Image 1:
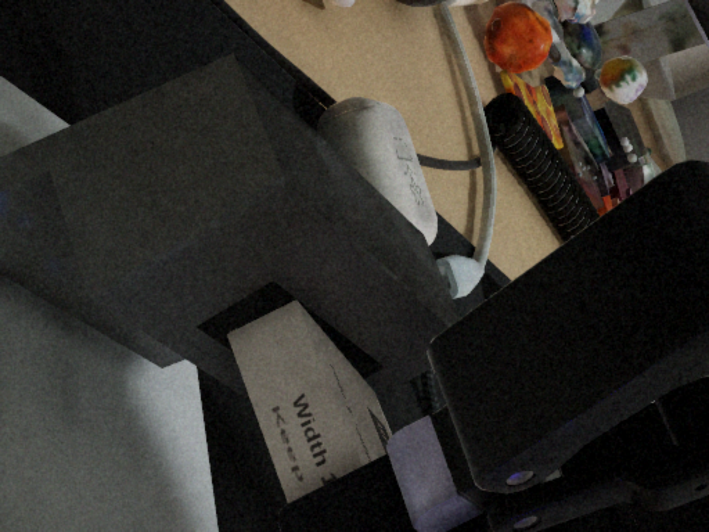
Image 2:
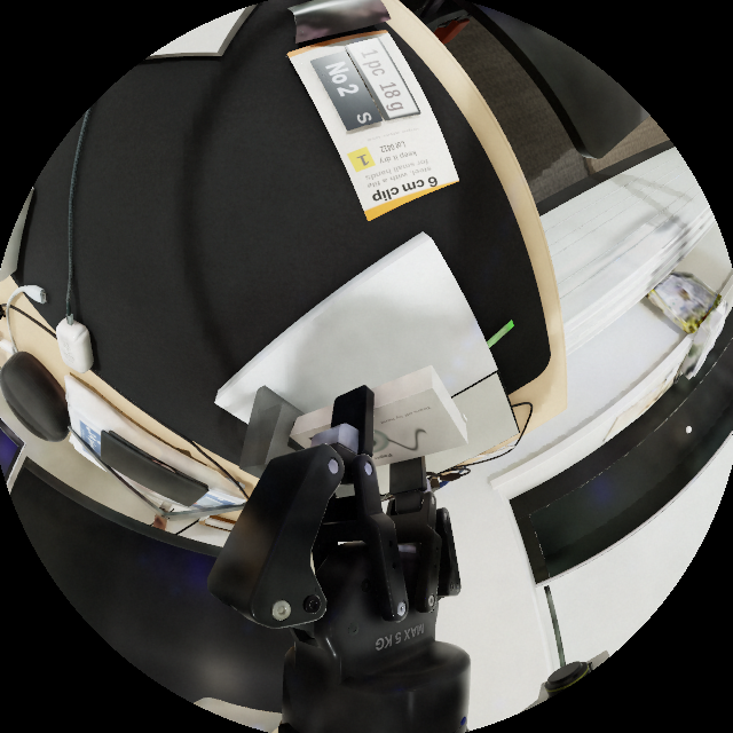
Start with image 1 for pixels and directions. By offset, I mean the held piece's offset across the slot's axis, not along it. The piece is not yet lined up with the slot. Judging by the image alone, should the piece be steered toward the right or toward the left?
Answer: Toward the left
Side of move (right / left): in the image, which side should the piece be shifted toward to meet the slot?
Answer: Left
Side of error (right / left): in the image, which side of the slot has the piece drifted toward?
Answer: Right
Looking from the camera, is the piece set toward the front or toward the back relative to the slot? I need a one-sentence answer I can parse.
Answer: It is set toward the back.
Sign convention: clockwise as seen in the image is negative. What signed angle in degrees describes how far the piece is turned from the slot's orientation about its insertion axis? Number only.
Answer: -7
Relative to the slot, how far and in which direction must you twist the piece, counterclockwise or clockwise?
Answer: Twist it 7° counterclockwise.
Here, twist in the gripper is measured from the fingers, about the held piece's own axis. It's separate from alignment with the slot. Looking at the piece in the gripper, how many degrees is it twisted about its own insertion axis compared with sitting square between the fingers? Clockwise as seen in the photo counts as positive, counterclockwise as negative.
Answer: 7°
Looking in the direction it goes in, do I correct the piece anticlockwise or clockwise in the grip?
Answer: anticlockwise
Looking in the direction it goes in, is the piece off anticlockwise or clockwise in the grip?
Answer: clockwise
